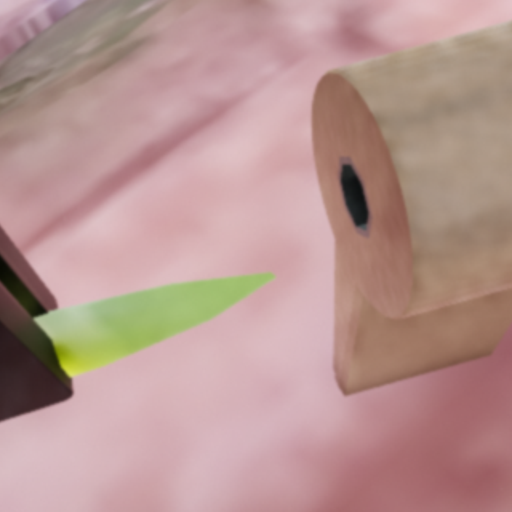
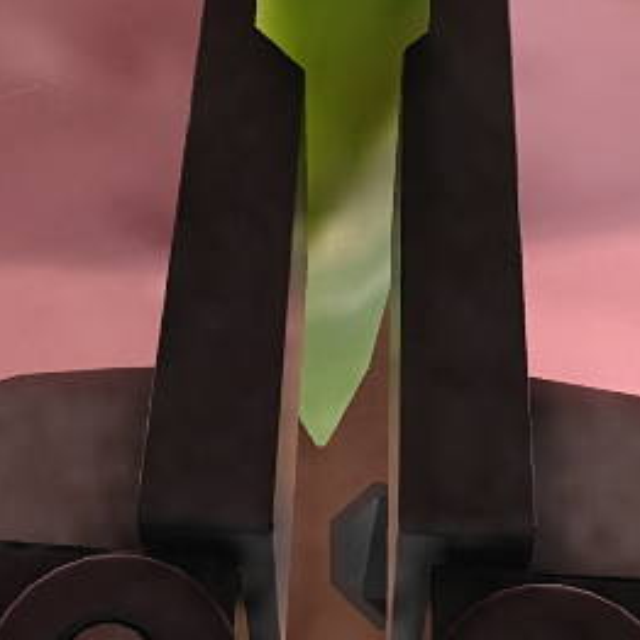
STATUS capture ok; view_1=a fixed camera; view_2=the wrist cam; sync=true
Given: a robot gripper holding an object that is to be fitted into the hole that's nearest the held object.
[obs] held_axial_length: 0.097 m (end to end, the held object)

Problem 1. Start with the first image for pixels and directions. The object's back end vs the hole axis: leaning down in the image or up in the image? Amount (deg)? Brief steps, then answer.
Leading end at (275, 274)
30 mm back along its center line: (103, 329)
If it were straight, that would be at (101, 323)
The difference has a component of 6.2 px down in the image
At about 6.04 px/mm, that's 6.2 / 6.04 = 1.0 mm
Its back end leans asin(1.0 / 30) = 2° that way, so its leading end points up in the image
Final answer: down, 2 degrees
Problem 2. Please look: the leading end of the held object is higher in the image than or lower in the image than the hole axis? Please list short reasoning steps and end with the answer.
Leading end at (275, 274), hole at (354, 197)
Gap along the axis ≈ 16.9 mm
Pushed straight in, it lands at (372, 247)
Its miss has a component of 53.8 px down in the image
Scale that way ≈ 5.92 px/mm
Offset = 53.8 / 5.92 = 9.1 mm
Final answer: lower
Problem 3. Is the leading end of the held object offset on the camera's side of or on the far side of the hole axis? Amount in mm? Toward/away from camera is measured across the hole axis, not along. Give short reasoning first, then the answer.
The first image: leading end at (275, 274), hole at (354, 197)
The second image: leading end at (320, 442), hole at (402, 554)
Let g be the gap along the axis, d the offset away from the first image's camera, and s the offset downward in the first image
s ≈ 9.1 mm
In the first image it looks 15.5 mm out along the axis: 0.96 g + 0.29 d - 0.01 s = 15.5
In the second image it looks 7.3 mm out along the axis: 0.36 g + 0.88 d + 0.31 s = 7.3
Solving: g = 16.8 mm, d = -1.8 mm
Final answer: camera's side, 1.8 mm
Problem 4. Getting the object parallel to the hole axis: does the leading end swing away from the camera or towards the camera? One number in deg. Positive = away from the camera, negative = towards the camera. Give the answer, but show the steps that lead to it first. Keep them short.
If it were straight, the object would be seen about 82° from end-on
It's seen about 83° from end-on
Its back end leans 83 - 82 = 1° away from the camera, so its leading end points towards the camera
Final answer: 1
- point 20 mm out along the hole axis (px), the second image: (421, 469)
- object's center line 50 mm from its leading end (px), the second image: (336, 100)
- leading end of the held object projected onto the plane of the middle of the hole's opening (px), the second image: (313, 515)
